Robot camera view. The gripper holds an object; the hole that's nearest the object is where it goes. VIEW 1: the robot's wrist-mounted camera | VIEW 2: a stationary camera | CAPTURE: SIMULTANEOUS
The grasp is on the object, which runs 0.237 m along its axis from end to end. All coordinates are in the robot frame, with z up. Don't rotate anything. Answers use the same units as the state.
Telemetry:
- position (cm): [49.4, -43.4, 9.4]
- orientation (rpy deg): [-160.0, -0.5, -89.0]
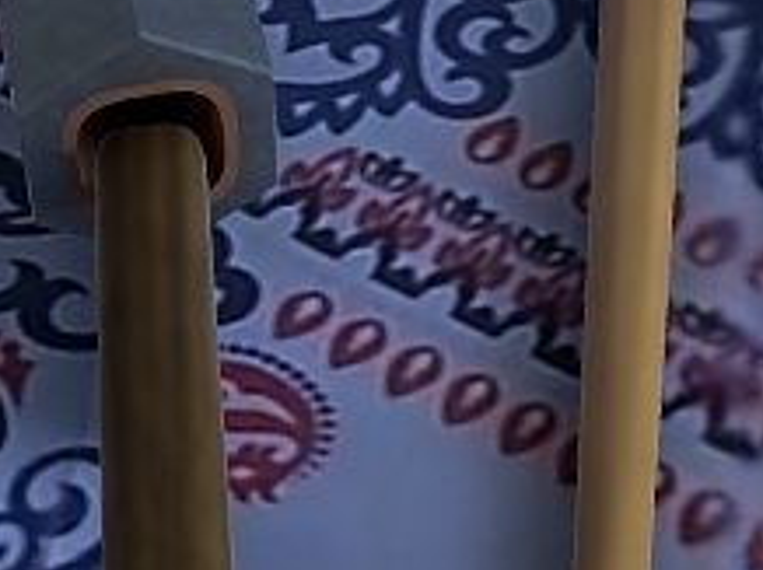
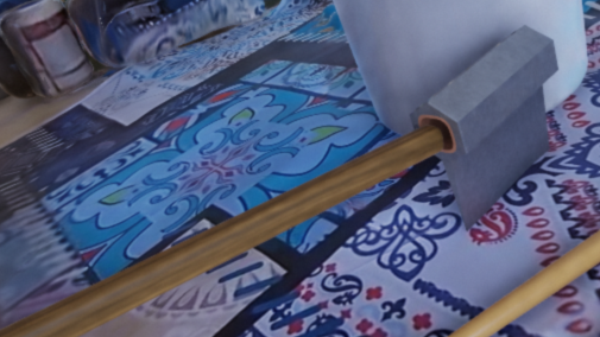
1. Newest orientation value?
[-160.0, -0.5, -89.0]

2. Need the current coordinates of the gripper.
[49.4, -43.4, 9.4]
